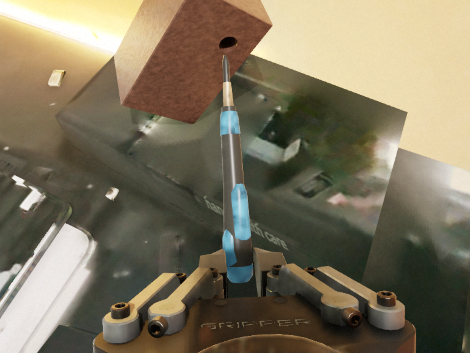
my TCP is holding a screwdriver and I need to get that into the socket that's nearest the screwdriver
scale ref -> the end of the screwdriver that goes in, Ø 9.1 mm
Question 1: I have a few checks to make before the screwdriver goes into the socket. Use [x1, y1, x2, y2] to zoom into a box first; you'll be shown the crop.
[170, 0, 290, 120]
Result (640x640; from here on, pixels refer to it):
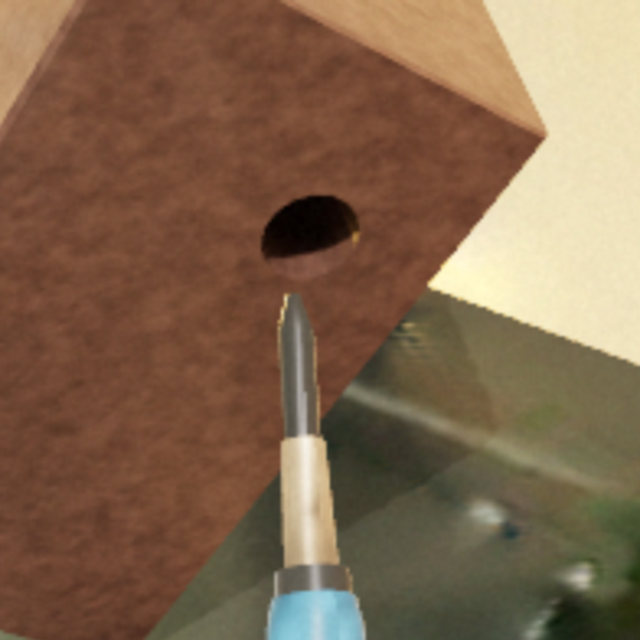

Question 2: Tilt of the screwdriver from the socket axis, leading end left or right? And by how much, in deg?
Right, 16°

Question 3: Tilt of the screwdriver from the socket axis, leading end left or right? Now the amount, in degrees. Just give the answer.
Right, 16°

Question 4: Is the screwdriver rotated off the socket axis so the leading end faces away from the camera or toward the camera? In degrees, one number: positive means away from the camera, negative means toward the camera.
-27

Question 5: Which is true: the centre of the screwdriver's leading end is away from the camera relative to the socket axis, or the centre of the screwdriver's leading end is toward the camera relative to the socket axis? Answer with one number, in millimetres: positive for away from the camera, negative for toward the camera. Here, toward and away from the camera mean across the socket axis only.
-7.7

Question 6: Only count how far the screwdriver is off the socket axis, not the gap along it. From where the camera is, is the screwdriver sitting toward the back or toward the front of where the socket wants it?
front
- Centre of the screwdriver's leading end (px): (293, 295)
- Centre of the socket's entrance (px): (310, 237)
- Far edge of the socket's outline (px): (324, 275)
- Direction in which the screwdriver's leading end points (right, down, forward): [-0.07, -1.00, 0.05]
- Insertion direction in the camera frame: [-0.25, -0.82, 0.52]
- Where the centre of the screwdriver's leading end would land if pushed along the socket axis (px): (258, 200)
